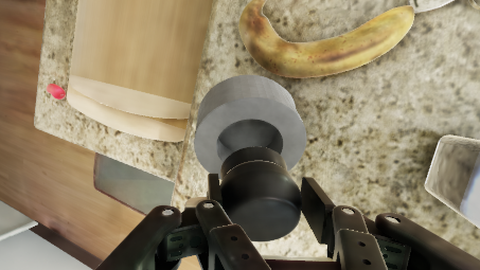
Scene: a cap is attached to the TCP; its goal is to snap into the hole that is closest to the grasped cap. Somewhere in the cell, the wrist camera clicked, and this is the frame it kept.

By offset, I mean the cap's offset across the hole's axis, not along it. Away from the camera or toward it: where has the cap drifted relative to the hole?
Toward it
